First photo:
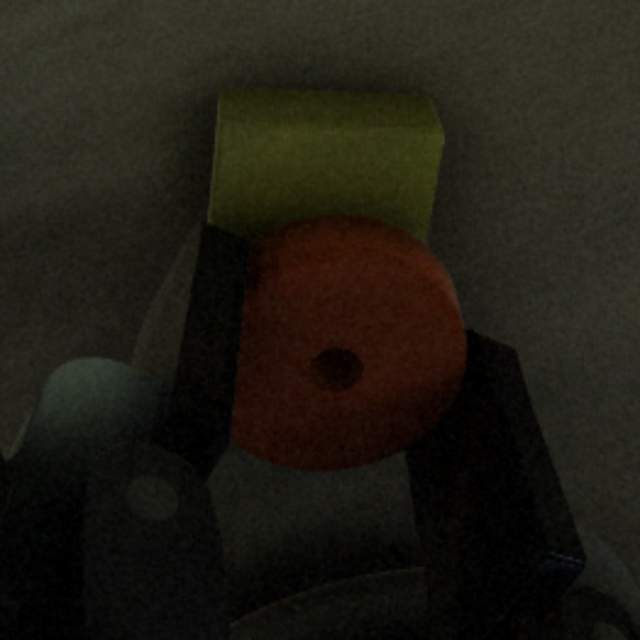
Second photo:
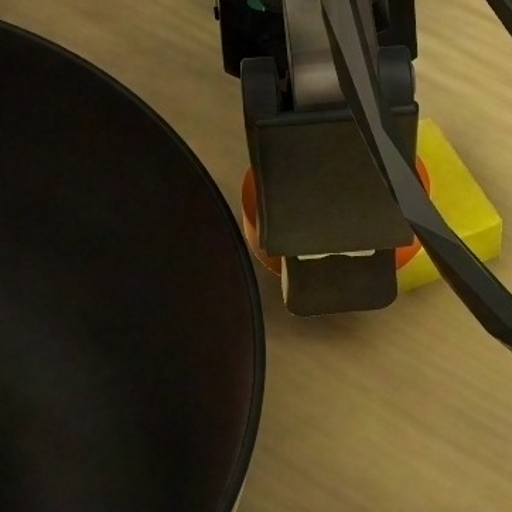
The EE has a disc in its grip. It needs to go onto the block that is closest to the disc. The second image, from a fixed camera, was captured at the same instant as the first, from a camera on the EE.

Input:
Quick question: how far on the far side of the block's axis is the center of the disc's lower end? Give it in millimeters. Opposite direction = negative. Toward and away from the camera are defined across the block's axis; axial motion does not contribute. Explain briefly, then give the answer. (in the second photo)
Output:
The second photo: leading end at x=338, y=221, block at x=401, y=191
The first photo: leading end at x=331, y=318, block at x=324, y=222
Let g be the gap along the axis, d the offset away from the second photo's camera, and s the offset to the right in the second photo
s ≈ -12.4 mm
In the second photo it looks -6.5 mm out along the axis: 0.65 g + 0.76 d + 0.01 s = -6.5
In the first photo it looks 13.4 mm out along the axis: 0.59 g - 0.54 d - 0.6 s = 13.4
Solving: g = 1.4 mm, d = -9.6 mm
Final answer: -9.6
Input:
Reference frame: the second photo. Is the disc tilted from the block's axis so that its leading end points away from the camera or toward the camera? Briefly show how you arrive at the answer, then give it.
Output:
Leading end at x=338, y=221
10 mm back along its center line: x=335, y=186
If it were straight, that would be at x=338, y=188
The difference has a component of 2.2 px away from the camera
At about 3.9 px/mm, that's 2.2 / 3.9 = 0.6 mm
Its rear end leans asin(0.6 / 10) = 3° that way, so its leading end points toward the camera
Final answer: toward
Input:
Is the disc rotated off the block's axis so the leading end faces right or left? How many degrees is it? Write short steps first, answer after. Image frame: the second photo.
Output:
Leading end at x=338, y=221
10 mm back along its center line: x=335, y=186
If it were straight, that would be at x=338, y=188
The difference has a component of 2.5 px left
At about 5.15 px/mm, that's 2.5 / 5.15 = 0.5 mm
Its rear end leans asin(0.5 / 10) = 3° that way, so its leading end points right
Final answer: right, 3°
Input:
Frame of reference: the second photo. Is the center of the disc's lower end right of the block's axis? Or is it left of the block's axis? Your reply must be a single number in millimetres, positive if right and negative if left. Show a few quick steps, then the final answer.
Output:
Leading end at x=338, y=221, block at x=401, y=191
Gap along the axis ≈ 1.4 mm
Pushed straight on, it lands at x=338, y=226
Its miss has a component of 62.4 px left
Scale that way ≈ 5.03 px/mm
Offset = 62.4 / 5.03 = 12.4 mm
Final answer: -12.4
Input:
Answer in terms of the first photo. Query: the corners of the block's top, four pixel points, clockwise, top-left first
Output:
x=218, y=123, x=448, y=130, x=417, y=309, x=201, y=311
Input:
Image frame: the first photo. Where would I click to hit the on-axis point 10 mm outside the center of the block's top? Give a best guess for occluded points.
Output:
x=331, y=268
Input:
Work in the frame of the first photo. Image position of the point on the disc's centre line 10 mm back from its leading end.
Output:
x=334, y=370
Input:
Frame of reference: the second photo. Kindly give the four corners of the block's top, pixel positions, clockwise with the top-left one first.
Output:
x=298, y=162, x=431, y=113, x=505, y=220, x=368, y=272
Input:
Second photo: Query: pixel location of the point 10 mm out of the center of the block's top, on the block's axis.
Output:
x=402, y=158
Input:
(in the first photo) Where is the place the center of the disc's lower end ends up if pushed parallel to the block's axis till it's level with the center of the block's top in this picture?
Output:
x=330, y=311
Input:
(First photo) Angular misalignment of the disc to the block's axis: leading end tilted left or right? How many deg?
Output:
right, 4°
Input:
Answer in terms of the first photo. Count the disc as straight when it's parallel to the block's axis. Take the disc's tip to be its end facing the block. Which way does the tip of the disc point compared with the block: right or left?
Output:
Right
